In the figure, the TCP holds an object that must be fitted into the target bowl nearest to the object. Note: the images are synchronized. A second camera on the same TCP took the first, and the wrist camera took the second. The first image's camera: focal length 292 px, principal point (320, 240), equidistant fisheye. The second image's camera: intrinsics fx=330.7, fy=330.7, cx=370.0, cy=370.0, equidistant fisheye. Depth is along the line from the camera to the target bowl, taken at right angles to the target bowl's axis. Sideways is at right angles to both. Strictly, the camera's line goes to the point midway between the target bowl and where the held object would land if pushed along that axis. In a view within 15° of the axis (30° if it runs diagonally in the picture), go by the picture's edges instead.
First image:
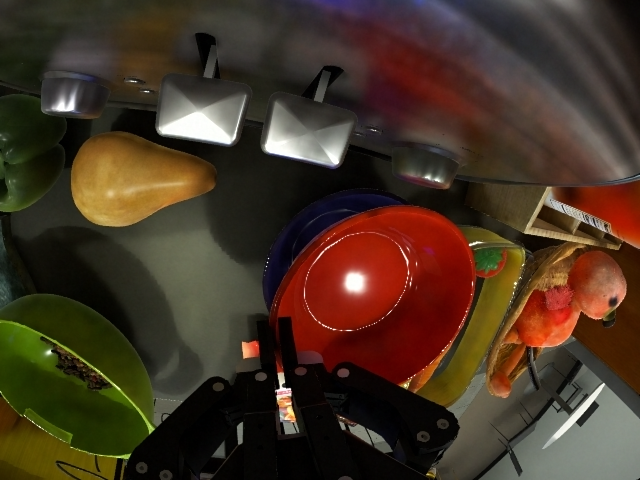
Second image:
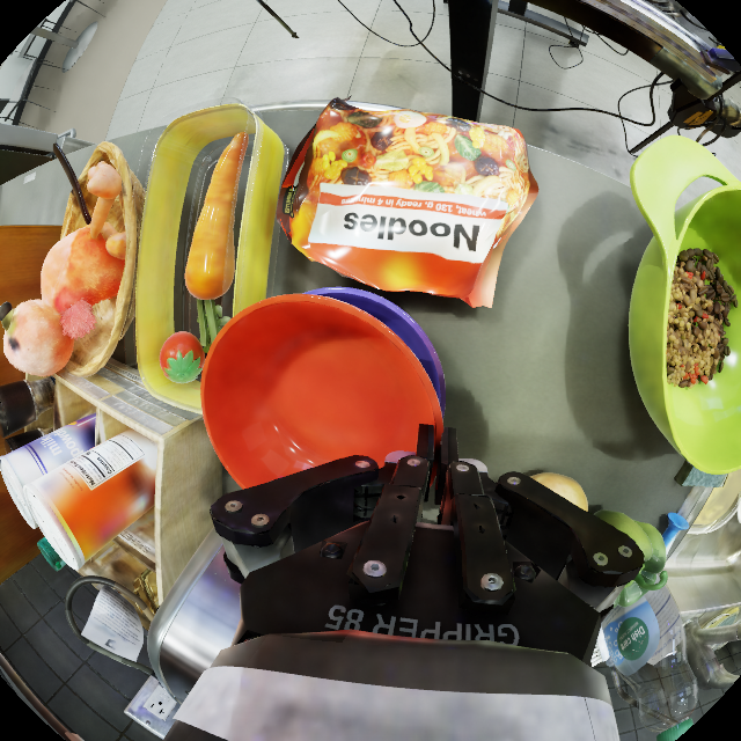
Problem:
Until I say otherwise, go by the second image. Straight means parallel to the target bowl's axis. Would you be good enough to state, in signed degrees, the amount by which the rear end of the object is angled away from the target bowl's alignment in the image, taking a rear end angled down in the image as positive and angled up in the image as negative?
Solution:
+3°

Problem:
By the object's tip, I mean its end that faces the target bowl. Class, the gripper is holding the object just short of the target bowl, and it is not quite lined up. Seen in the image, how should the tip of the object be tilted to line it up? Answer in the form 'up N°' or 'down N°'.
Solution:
down 3°

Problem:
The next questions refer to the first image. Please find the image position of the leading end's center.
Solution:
(359, 284)

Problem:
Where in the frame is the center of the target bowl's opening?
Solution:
(356, 281)

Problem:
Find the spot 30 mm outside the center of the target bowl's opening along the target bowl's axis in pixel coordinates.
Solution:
(371, 303)

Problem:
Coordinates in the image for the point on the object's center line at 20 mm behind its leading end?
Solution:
(369, 298)

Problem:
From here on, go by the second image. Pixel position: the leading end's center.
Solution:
(334, 399)

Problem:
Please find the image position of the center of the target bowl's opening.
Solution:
(337, 396)

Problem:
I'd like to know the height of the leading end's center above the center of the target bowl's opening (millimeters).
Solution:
6.0

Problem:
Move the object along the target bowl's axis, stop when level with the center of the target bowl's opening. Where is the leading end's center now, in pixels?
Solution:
(337, 396)

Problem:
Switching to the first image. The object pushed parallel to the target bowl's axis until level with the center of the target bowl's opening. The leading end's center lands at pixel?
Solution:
(356, 280)
